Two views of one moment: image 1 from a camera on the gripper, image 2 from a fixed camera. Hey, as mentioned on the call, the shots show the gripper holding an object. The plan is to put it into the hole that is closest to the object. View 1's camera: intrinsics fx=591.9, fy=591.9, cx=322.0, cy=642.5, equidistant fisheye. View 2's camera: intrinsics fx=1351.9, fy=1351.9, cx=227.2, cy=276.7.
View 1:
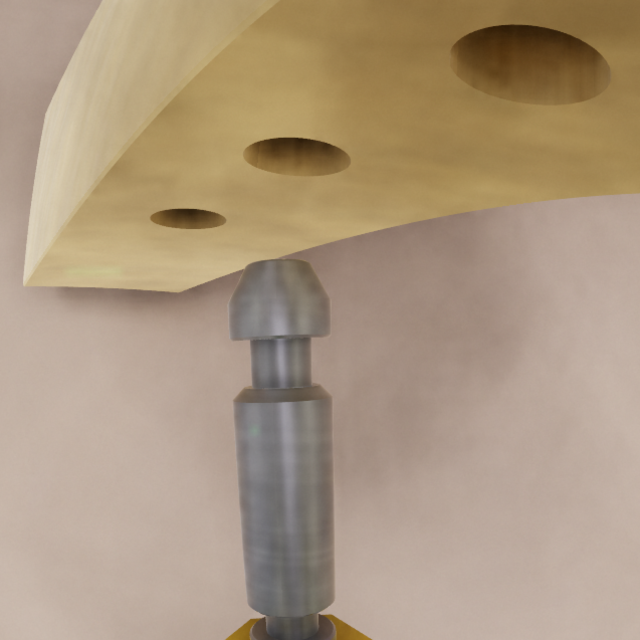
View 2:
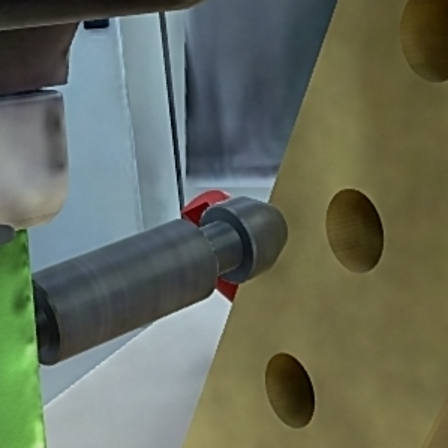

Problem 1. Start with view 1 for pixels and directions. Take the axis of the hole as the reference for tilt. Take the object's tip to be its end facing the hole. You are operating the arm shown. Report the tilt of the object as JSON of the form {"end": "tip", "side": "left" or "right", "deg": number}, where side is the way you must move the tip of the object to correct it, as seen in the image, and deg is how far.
{"end": "tip", "side": "right", "deg": 6}
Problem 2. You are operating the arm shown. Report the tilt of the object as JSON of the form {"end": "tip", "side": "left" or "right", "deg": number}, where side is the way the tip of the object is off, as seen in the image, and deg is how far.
{"end": "tip", "side": "left", "deg": 6}
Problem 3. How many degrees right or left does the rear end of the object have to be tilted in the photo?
6° left.
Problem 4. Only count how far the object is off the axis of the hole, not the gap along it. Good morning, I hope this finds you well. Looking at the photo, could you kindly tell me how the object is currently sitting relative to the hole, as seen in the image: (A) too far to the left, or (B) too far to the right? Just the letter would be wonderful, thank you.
A
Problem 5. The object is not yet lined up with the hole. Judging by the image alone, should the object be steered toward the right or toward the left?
Toward the right
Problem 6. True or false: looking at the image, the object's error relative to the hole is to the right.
False
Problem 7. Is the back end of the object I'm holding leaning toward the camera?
No.
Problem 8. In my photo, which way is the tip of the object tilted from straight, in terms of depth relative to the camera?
Toward the camera
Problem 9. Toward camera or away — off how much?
2.8 mm toward the camera.
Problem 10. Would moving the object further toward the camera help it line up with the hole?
No
